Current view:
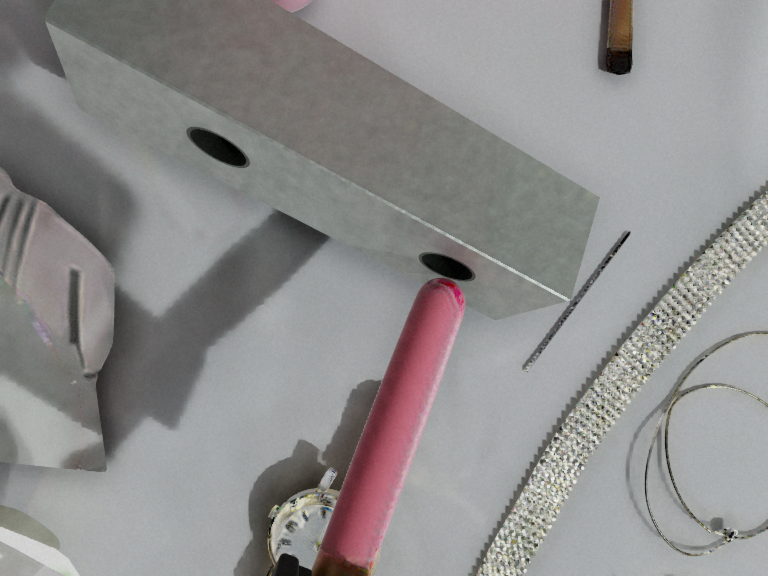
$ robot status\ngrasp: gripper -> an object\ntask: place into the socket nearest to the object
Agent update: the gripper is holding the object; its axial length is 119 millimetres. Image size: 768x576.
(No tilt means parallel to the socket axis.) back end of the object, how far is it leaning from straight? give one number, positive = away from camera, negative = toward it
-1.8°

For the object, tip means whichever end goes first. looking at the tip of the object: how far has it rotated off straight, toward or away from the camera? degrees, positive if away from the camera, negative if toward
+1.8°

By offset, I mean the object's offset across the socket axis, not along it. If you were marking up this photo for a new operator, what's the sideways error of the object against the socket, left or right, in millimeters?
Right, 1.7 mm

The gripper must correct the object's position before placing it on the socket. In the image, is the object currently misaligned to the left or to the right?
To the right

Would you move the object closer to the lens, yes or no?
Yes
